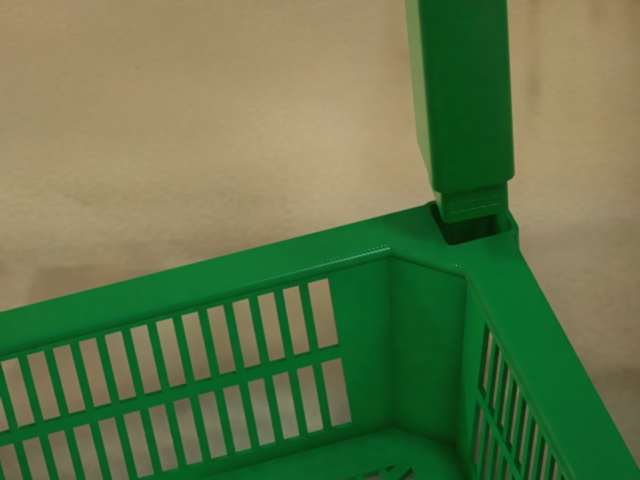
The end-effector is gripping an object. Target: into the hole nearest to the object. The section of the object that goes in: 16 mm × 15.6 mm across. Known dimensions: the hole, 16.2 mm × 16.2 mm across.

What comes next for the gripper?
Swing the object's top 4° away from the viewer, pivoting on its bottom. Twist it 5° anticlockwise, as seen from its top. Move the object 2.9 mm away from the viewer. Then push it straight in.
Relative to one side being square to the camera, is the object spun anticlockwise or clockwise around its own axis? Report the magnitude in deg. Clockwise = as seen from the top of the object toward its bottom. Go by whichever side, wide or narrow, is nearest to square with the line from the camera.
11° anticlockwise
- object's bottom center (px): [469, 195]
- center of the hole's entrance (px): [470, 217]
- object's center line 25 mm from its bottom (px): [463, 114]
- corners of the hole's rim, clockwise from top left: [427, 205], [491, 189], [514, 229], [448, 246]
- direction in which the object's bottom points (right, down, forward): [0.10, 0.72, 0.69]
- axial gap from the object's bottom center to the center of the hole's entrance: 8.8 mm
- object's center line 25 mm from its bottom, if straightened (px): [462, 109]
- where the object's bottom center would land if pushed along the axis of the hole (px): [471, 225]
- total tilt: 4°
